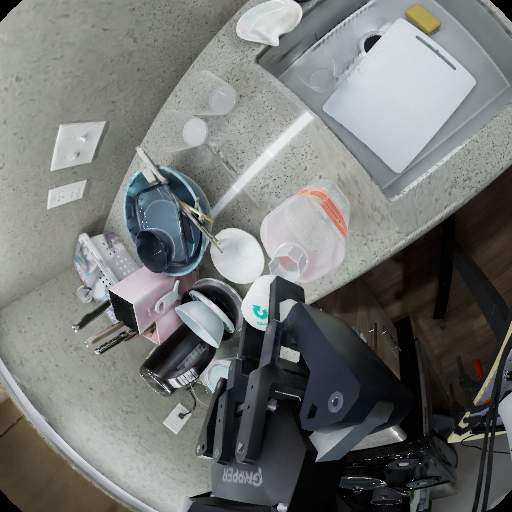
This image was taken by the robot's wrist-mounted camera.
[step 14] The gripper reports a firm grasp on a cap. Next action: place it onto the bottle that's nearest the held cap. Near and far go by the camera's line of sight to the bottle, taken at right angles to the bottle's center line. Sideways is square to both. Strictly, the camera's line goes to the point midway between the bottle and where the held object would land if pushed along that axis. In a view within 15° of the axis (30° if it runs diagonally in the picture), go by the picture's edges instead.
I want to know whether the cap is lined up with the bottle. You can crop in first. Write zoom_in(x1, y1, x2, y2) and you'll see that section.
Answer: zoom_in(230, 230, 330, 330)
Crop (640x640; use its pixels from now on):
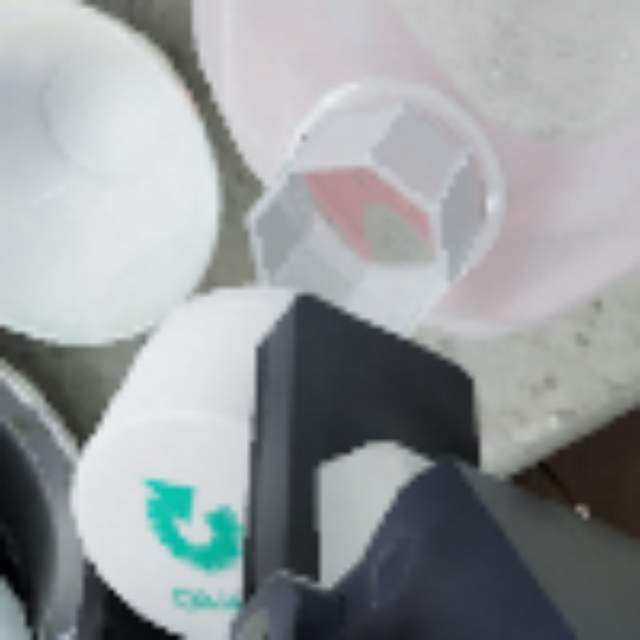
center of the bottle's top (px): (346, 251)
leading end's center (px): (278, 415)
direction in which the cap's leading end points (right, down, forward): [0.36, -0.39, 0.85]
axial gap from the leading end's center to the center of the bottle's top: 32 mm
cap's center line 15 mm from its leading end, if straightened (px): (230, 489)
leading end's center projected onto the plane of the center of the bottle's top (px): (359, 286)
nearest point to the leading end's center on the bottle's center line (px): (262, 376)
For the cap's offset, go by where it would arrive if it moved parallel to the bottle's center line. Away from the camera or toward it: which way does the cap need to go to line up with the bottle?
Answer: toward
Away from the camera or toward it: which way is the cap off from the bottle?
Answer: away
